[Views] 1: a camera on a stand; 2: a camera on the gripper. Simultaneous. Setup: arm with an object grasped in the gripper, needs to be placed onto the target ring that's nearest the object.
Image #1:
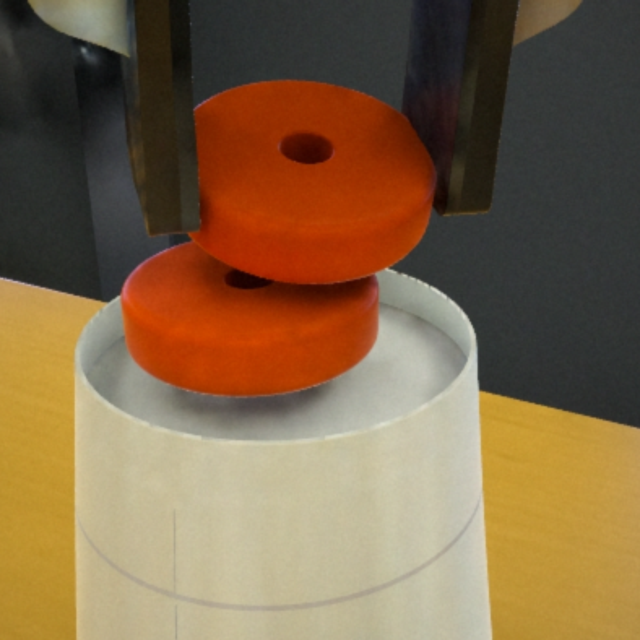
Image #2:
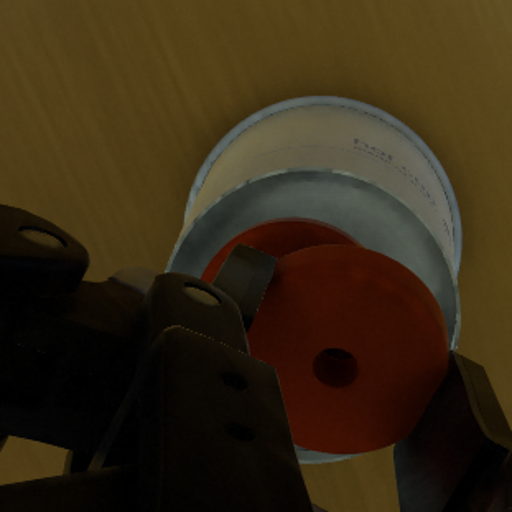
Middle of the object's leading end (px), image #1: [301, 203]
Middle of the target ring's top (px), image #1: [250, 276]
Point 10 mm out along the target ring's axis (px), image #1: [247, 211]
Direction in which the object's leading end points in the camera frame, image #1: [-0.10, 0.70, 0.71]
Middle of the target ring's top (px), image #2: [291, 322]
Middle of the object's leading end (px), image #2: [342, 337]
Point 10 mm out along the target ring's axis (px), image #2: [288, 336]
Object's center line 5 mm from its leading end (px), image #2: [338, 352]
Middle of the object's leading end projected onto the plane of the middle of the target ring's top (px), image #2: [342, 325]
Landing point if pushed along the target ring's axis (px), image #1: [302, 260]

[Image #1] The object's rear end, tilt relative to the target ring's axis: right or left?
Right

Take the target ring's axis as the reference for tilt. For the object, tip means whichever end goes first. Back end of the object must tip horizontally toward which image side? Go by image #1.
Left

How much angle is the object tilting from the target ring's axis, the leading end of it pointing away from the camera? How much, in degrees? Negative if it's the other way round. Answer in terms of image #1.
17

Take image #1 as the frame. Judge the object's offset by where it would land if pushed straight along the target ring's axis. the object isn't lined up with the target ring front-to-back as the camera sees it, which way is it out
back, away from the camera

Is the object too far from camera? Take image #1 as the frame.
Yes
